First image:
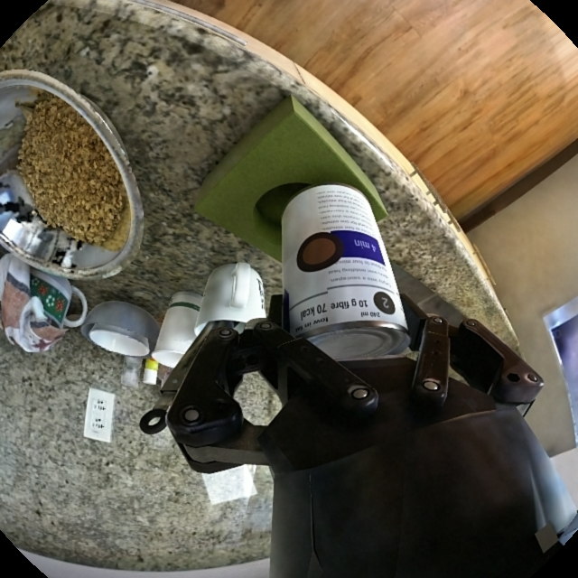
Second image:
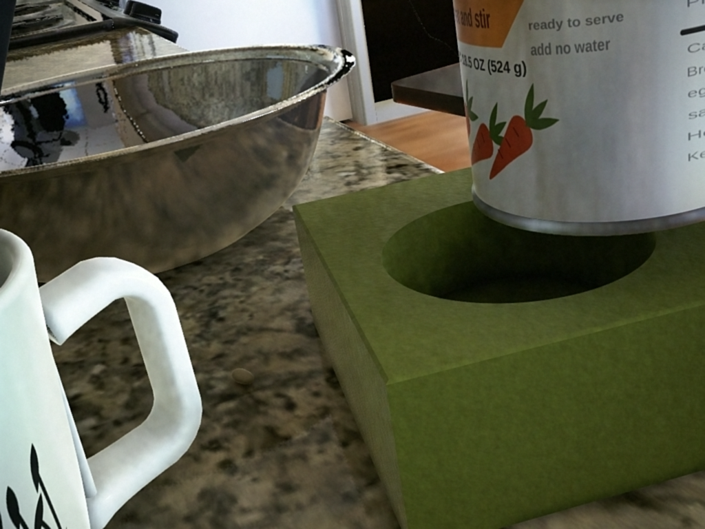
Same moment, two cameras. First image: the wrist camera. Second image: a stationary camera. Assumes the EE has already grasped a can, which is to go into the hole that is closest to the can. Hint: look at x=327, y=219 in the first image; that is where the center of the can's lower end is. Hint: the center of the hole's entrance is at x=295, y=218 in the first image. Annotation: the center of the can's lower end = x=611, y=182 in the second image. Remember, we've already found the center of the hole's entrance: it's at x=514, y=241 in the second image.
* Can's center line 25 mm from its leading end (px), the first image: x=331, y=241
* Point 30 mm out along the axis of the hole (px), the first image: x=297, y=243
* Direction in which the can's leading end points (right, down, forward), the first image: [-0.02, -0.84, 0.55]
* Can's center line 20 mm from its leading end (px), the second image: x=607, y=110
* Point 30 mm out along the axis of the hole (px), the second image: x=506, y=138
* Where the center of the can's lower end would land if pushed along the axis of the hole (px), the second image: x=612, y=232
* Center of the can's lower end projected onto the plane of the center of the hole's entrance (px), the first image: x=324, y=208
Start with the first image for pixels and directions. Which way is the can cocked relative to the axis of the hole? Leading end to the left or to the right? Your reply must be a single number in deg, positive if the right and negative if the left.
1
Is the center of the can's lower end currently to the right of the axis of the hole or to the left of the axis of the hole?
Right
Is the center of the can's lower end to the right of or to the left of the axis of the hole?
Right
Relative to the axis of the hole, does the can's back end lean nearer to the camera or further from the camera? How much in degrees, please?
0°
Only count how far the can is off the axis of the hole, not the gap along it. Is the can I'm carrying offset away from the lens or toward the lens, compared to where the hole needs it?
It's offset toward the lens.
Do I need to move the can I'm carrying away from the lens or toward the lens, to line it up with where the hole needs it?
I need to move it away from the lens.
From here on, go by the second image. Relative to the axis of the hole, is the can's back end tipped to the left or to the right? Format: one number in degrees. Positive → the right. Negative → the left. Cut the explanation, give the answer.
-1
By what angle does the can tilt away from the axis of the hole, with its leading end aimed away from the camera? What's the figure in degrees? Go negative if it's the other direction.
0
